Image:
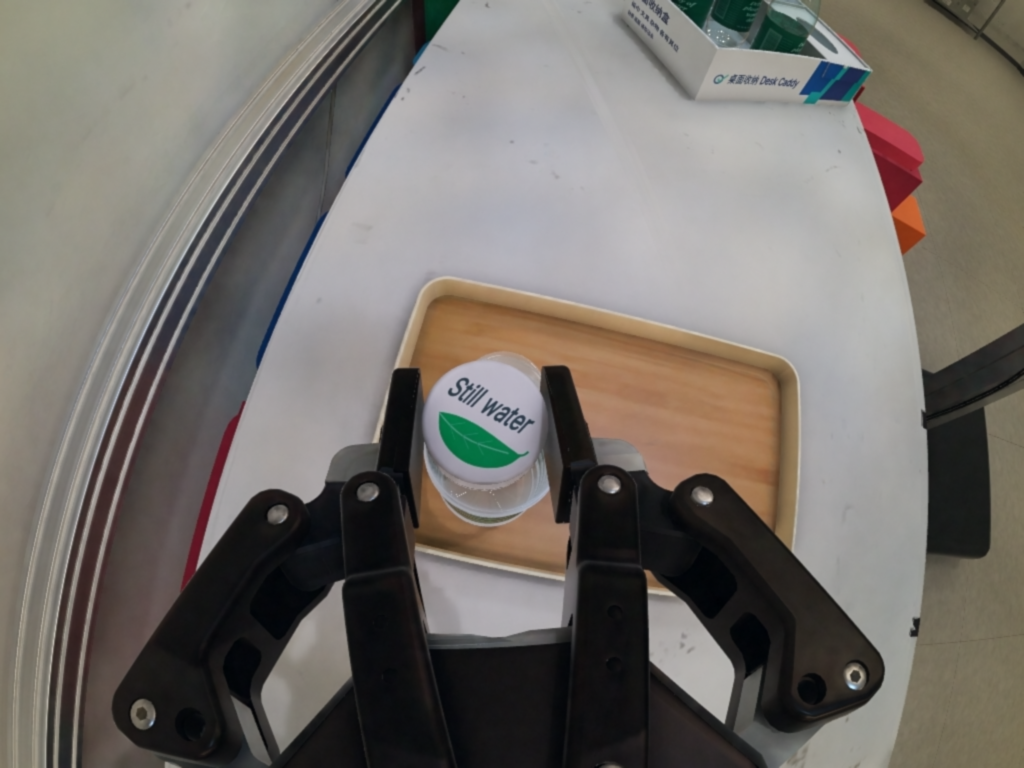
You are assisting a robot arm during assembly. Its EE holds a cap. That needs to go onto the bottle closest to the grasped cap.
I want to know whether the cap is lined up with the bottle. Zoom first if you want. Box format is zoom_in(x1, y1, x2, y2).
zoom_in(310, 290, 590, 570)
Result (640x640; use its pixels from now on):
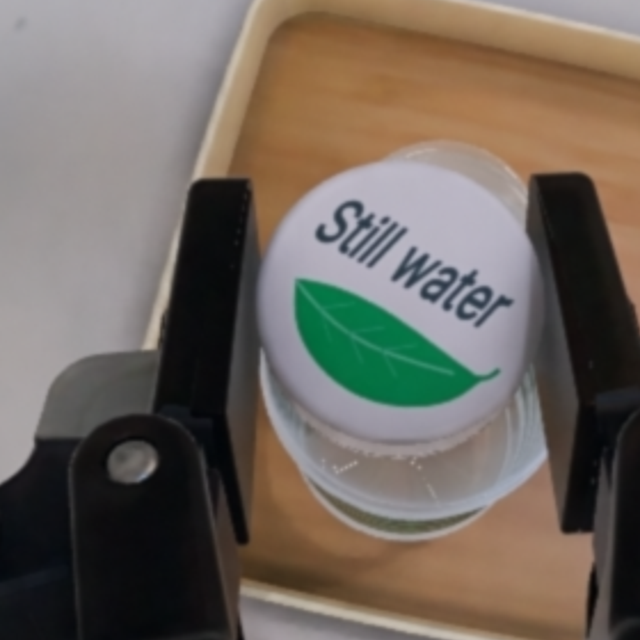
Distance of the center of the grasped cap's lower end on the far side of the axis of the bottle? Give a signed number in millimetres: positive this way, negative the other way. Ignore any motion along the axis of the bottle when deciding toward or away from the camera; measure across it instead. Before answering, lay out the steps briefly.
Leading end at (398,322), bottle at (443,229)
Gap along the axis ≈ 5.6 mm
Pushed straight on, it lands at (397,333)
Its miss has a component of 110.2 px to the near side
Scale that way ≈ 7.54 px/mm
Offset = 110.2 / 7.54 = 14.6 mm
=> -14.6
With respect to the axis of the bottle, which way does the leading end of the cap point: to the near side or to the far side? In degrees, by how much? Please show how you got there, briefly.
If it were straight, the cap would be seen about 14° from end-on
It's seen about 10° from end-on
Its tail end leans 14 - 10 = 4° to the near side, so its leading end points to the far side
=> far side, 4°
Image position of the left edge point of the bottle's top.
(345,214)
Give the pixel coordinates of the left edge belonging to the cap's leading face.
(264,302)
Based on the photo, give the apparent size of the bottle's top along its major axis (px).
197 px
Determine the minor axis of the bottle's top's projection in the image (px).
185 px
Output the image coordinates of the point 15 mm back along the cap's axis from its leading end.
(400,298)
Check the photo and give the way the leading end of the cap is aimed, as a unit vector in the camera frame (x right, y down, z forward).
[-0.07, 0.27, 0.96]
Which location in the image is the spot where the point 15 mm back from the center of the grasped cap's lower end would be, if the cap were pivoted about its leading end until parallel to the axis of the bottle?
(401,289)
